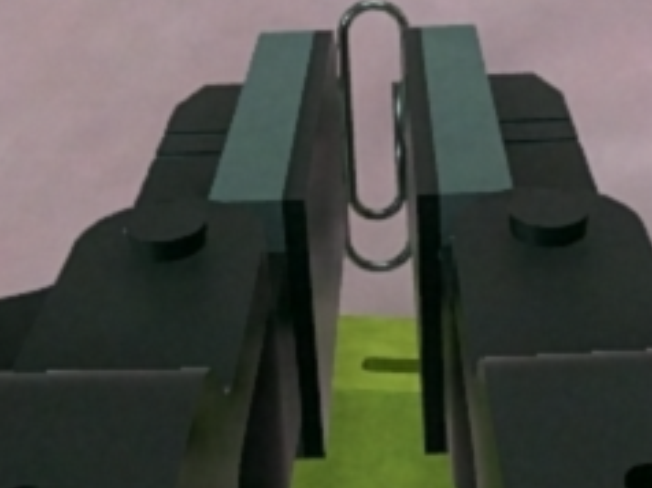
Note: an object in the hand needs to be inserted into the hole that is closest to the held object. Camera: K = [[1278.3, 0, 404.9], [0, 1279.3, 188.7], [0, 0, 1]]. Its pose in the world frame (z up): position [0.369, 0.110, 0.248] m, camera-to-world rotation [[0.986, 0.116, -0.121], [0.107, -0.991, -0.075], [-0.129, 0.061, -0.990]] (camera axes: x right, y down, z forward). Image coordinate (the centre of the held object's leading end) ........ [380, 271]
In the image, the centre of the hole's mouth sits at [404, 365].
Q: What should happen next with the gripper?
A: Swing the object's tail end 2.8 degrees nearer to the camera, pivoting on its leading end. Roll it 9.4 degrees clockwise, as seen from its tail end. Move the object 2.1 mm to the right and 6.7 mm further from the camera. Then push it straight in.
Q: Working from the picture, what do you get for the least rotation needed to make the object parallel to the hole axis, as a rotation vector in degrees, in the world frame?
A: [3, 0, -1]
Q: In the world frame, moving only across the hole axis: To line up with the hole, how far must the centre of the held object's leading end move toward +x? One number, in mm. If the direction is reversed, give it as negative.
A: 0.8
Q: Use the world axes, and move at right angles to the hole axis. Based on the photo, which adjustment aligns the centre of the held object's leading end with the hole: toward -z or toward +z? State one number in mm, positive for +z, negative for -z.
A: -6.5
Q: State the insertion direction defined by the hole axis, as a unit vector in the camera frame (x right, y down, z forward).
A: [0.03, 0.90, 0.44]
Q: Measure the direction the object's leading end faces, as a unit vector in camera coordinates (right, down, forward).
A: [0.03, 0.92, 0.39]
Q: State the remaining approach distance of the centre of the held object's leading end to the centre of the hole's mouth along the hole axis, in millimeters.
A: 16.0 mm
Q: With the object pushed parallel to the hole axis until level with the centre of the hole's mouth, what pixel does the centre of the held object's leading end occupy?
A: [386, 401]
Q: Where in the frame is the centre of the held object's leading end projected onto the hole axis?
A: [399, 239]
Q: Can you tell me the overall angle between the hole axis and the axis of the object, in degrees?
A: 2.8 degrees
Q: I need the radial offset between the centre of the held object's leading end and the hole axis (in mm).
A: 7.1 mm
